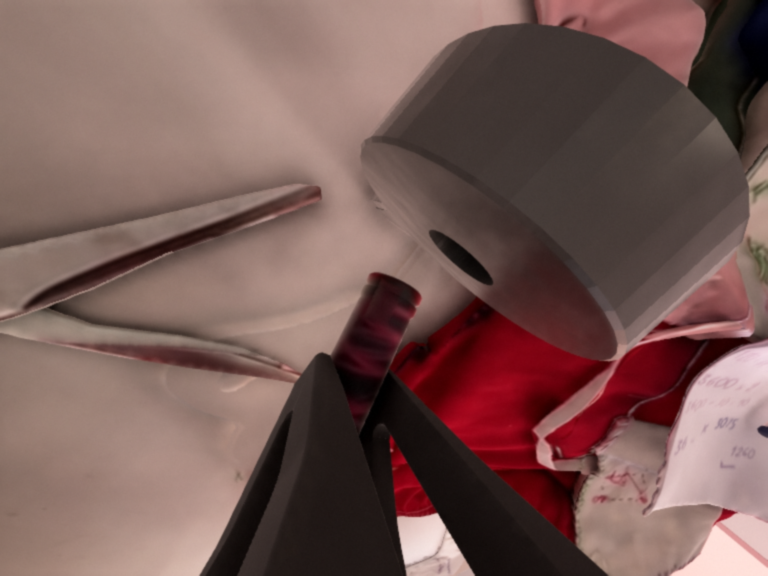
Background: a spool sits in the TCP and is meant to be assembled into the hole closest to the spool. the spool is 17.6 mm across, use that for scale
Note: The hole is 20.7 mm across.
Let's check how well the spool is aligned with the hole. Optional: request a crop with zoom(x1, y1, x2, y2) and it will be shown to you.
zoom(280, 100, 550, 370)
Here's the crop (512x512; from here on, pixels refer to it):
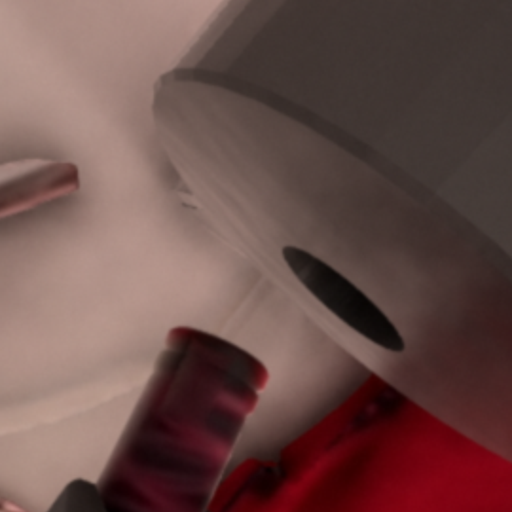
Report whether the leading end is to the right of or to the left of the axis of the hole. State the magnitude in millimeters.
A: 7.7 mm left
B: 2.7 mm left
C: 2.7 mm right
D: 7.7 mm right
A
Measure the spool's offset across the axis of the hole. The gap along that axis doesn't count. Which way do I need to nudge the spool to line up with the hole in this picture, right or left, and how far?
Right, 7.7 mm
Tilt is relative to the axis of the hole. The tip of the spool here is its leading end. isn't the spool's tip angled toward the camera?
no
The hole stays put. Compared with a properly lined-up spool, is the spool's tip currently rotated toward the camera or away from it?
The tip is rotated 14° away from the camera.
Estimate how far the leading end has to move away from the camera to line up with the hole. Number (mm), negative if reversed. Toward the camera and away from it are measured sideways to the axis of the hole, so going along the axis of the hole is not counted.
-8.4
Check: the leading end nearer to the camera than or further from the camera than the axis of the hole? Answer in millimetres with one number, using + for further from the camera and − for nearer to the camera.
8.4
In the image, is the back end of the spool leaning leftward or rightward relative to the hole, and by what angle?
Rightward, 18°
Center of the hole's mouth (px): [339, 299]
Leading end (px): [221, 349]
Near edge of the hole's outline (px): [358, 288]
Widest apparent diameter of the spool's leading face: 110 px
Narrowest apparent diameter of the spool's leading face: 21 px
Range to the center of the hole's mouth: 6.1 cm
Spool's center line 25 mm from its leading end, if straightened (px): [118, 459]
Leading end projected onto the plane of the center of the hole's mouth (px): [291, 272]
